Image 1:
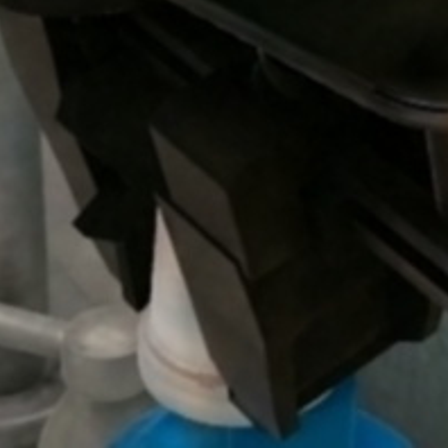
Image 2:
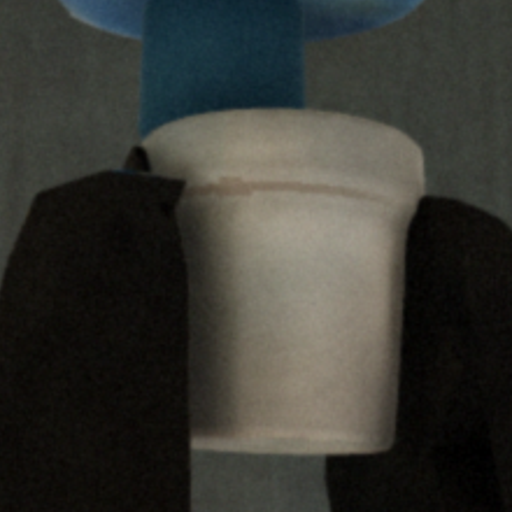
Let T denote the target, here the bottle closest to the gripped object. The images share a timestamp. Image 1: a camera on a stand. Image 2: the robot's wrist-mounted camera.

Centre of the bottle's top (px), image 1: (292, 375)
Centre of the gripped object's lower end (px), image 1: (244, 358)
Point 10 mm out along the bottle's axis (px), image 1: (294, 307)
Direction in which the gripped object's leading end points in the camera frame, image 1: [-0.07, 0.87, 0.49]
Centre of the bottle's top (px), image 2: (222, 138)
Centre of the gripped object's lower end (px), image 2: (280, 151)
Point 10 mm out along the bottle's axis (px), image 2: (219, 251)
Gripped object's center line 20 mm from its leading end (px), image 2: (276, 392)
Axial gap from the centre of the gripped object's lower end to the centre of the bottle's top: 1.7 mm
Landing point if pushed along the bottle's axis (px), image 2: (280, 132)
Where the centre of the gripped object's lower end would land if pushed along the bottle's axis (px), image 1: (243, 369)

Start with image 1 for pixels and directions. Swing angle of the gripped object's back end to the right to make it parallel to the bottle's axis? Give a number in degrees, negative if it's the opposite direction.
1.5

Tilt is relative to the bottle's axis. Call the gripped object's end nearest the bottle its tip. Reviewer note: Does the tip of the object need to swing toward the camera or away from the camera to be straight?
The tip needs to swing 3.5° toward the camera.

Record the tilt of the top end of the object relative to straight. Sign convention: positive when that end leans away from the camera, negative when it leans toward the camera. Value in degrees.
-3.5°

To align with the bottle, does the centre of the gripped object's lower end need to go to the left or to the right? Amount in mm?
Right, 5.9 mm

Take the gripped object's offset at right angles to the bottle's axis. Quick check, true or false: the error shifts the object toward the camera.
False

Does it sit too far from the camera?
Yes.
